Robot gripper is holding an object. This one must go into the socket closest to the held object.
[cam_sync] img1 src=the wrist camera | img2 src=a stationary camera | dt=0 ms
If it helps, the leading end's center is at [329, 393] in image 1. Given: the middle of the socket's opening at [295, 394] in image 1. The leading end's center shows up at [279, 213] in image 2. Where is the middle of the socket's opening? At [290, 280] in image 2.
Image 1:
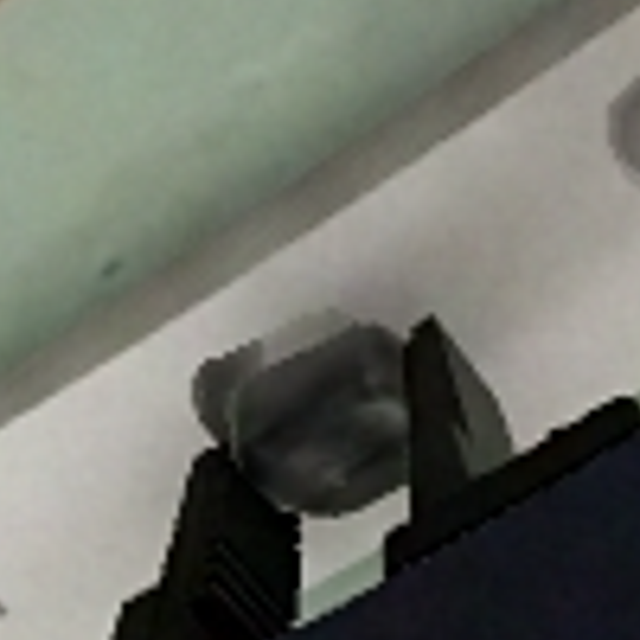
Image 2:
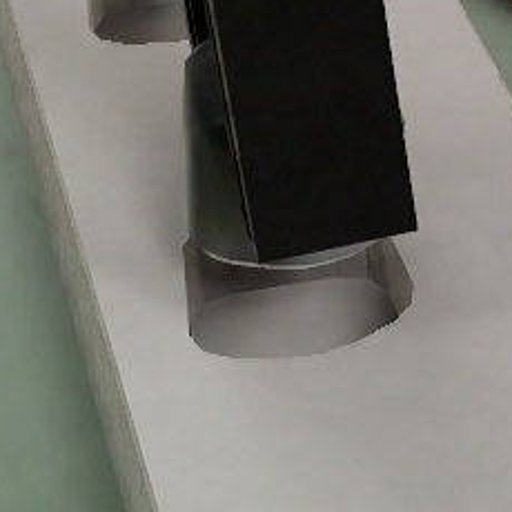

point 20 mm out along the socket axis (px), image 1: [294, 474]
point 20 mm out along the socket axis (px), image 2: [274, 105]
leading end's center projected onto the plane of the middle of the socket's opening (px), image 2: [283, 252]
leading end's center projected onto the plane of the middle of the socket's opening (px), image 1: [329, 376]
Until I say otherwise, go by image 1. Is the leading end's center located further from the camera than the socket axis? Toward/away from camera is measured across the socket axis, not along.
no
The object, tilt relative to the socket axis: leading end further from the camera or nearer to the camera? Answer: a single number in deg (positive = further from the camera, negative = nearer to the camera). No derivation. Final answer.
-6.5
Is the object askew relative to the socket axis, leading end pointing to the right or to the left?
left
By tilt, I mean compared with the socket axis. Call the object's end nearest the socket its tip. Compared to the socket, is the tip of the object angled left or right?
Left.
